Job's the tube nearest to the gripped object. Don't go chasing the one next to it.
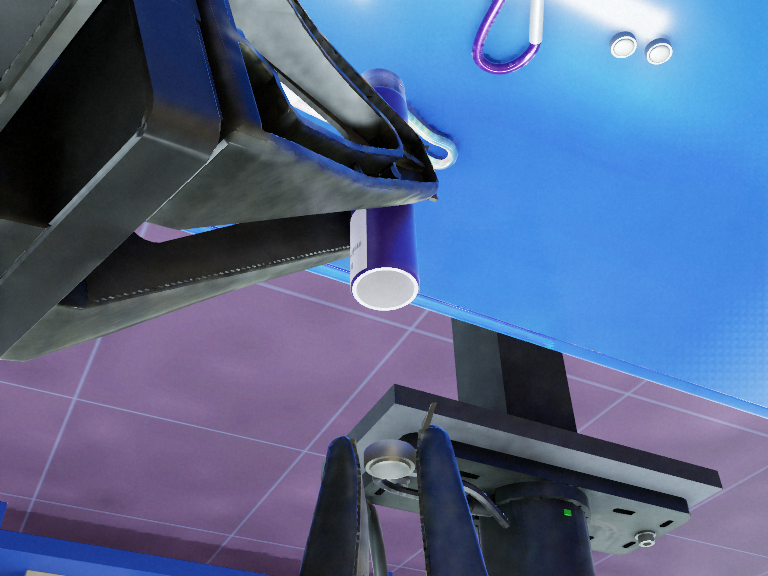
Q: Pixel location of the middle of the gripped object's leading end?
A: (389, 451)

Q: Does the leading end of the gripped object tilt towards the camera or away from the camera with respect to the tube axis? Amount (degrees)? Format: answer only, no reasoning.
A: 1 degree towards

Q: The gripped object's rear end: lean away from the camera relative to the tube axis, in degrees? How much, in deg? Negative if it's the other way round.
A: 1

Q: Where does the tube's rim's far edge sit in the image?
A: (385, 307)

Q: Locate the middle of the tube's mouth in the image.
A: (385, 289)

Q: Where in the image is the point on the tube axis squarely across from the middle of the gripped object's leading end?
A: (388, 431)

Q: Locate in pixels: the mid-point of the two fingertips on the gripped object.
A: (389, 446)

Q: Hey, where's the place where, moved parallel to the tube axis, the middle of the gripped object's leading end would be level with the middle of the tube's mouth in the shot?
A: (387, 311)

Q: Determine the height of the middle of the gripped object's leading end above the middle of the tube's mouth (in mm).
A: 29.9

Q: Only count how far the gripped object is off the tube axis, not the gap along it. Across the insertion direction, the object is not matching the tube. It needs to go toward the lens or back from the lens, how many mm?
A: Toward the lens, 6.6 mm.

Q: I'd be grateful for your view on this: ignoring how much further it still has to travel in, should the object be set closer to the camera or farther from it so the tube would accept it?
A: closer

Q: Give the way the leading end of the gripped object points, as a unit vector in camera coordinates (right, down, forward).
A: [-0.02, -0.77, 0.64]
